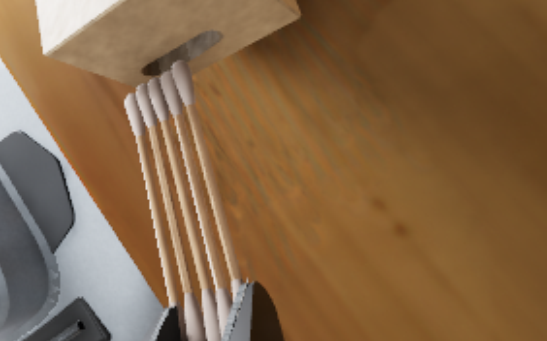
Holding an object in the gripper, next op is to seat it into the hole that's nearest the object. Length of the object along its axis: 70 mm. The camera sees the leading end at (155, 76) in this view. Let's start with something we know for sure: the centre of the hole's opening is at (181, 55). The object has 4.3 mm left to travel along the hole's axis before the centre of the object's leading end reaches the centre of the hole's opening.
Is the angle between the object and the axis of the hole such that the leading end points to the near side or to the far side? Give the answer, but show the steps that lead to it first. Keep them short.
If it were straight, the object would be seen about 64° from end-on
It's seen about 57° from end-on
Its tail end leans 64 - 57 = 7° to the near side, so its leading end points to the far side
=> far side
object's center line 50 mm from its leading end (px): (199, 263)
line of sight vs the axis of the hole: 62°
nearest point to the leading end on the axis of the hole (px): (185, 69)
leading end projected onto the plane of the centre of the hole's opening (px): (152, 62)
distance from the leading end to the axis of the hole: 7.9 mm
